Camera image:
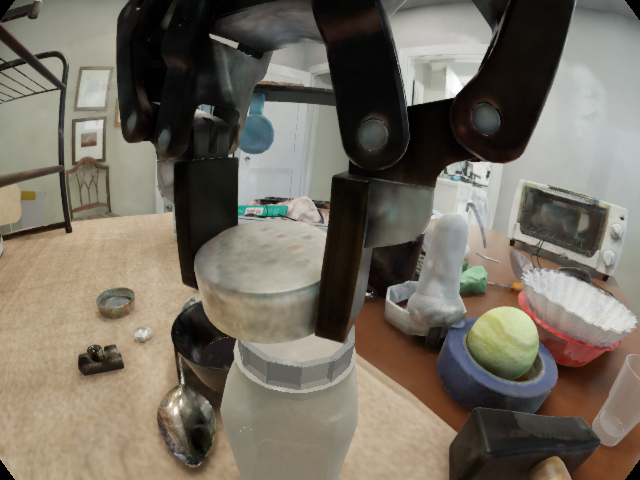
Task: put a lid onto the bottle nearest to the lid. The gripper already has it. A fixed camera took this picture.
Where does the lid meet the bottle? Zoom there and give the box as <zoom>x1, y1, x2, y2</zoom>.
<zoom>110, 120, 380, 390</zoom>
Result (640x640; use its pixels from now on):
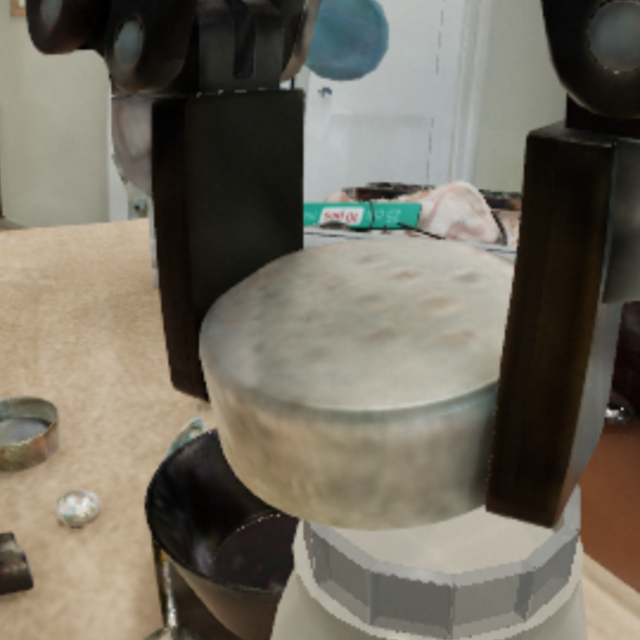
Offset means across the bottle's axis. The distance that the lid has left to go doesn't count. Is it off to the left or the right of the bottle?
left
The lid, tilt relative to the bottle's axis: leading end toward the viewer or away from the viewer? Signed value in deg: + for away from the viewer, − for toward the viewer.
9
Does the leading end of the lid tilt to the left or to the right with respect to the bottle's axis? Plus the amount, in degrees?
4° right
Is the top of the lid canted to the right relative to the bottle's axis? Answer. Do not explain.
No
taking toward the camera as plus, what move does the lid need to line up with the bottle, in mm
+4 mm
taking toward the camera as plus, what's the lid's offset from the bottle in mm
-4 mm
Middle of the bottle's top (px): [442, 487]
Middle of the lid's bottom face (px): [384, 414]
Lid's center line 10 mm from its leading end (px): [379, 346]
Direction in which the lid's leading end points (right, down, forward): [-0.04, 0.90, 0.44]
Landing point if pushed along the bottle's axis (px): [383, 467]
